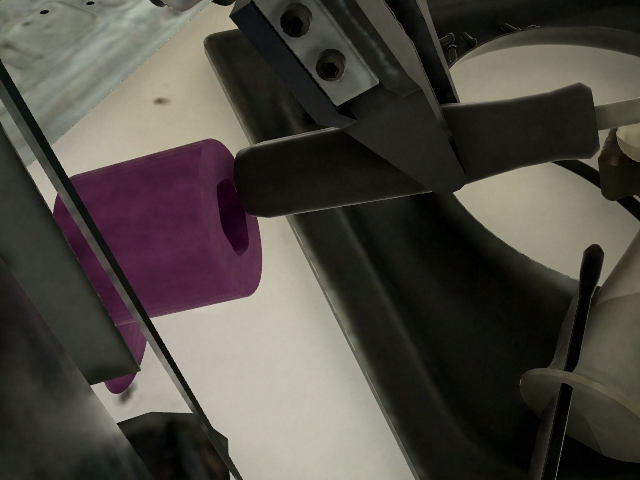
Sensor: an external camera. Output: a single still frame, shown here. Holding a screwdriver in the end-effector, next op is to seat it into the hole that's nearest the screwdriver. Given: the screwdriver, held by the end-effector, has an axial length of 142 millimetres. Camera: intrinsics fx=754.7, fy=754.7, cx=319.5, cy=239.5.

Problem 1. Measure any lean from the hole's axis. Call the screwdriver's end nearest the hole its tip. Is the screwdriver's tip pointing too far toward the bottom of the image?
No

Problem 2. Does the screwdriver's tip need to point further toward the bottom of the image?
Yes

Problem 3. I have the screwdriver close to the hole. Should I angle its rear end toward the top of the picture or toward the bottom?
Top

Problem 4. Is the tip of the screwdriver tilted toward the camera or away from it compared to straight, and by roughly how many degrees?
Away from the camera, 7°

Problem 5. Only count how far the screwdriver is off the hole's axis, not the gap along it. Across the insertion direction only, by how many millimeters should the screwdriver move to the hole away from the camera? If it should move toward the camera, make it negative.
-5.1 mm

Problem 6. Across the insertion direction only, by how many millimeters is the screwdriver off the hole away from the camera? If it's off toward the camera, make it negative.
+5.1 mm

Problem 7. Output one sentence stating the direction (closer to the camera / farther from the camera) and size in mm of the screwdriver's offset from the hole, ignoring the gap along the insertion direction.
The screwdriver is 5.1 mm farther from the camera.

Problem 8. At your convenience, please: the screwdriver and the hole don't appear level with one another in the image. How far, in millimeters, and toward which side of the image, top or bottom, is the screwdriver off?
Toward the top, 7.0 mm

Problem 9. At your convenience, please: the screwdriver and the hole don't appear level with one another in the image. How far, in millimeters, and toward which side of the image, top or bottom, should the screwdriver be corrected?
Toward the bottom, 7.0 mm

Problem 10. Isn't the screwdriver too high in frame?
Yes
